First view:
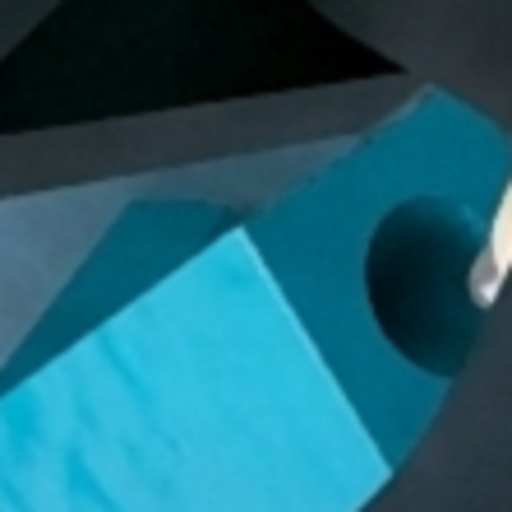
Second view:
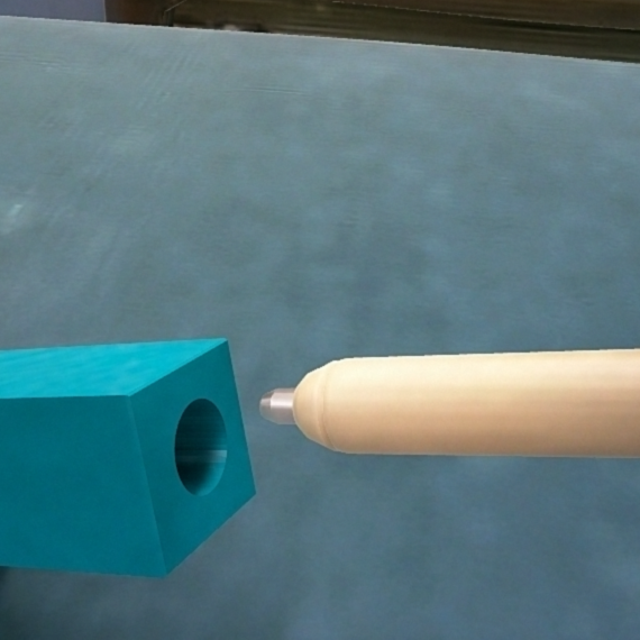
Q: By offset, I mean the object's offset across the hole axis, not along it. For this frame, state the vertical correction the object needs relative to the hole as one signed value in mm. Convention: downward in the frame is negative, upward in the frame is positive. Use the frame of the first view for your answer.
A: +2 mm
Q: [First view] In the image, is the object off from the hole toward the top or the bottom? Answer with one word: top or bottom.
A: bottom
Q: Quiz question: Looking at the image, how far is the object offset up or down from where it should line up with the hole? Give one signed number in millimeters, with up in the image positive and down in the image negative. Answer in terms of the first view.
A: -2 mm
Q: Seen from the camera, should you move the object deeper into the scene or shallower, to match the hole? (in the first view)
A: Deeper
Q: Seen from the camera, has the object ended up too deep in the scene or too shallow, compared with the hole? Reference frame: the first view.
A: Too shallow
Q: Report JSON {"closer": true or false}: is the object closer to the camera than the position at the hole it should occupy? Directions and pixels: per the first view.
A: {"closer": true}
